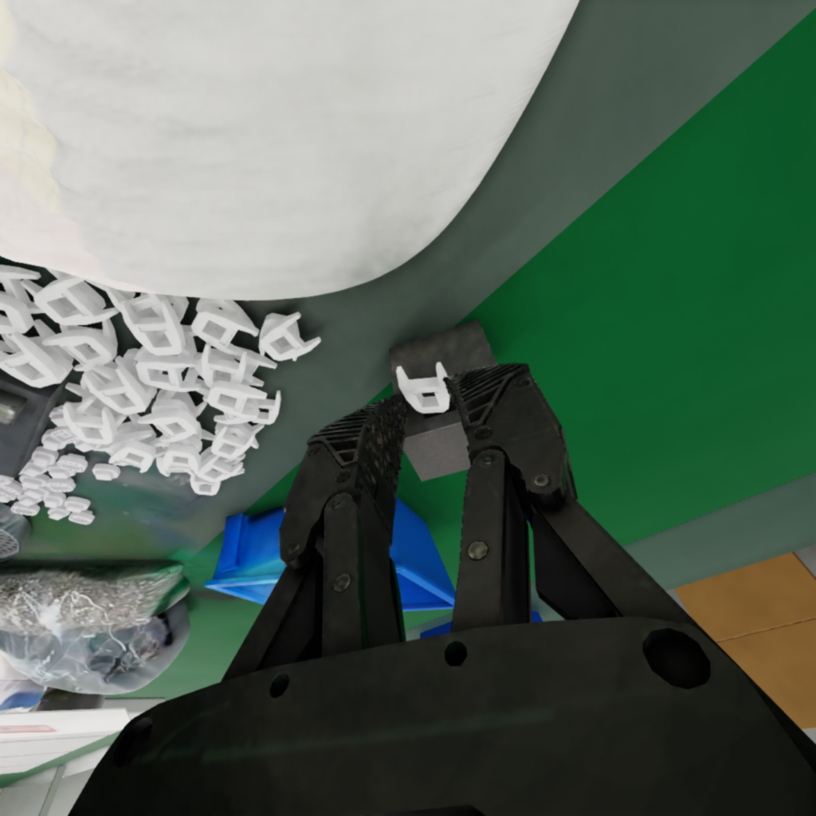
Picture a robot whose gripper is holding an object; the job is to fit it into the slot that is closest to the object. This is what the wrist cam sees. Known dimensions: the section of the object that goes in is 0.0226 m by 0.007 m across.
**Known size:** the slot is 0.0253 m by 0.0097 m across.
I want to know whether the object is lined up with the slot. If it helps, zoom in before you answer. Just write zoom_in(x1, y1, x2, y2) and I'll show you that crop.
zoom_in(390, 350, 500, 460)
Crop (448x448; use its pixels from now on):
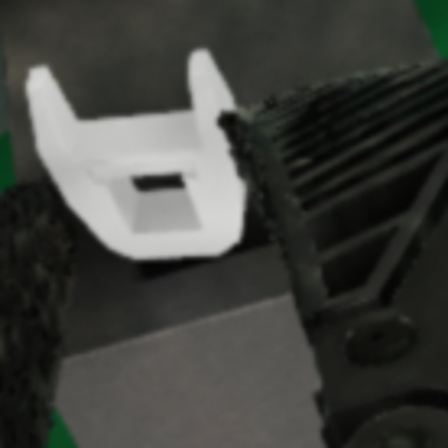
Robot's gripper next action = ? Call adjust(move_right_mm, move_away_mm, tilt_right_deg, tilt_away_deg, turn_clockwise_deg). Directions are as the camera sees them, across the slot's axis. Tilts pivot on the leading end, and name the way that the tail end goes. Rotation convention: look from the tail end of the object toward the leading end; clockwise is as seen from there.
adjust(5.1, 0.2, 0, 4, -17)
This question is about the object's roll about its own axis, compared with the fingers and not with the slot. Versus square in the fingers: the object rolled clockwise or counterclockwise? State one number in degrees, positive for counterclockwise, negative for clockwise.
-16
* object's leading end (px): (181, 237)
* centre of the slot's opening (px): (221, 229)
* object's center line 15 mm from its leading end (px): (149, 163)
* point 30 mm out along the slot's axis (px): (157, 58)
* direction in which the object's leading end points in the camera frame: [0.30, 0.59, 0.75]
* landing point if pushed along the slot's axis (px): (184, 245)
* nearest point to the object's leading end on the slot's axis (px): (218, 221)
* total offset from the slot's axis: 5.1 mm
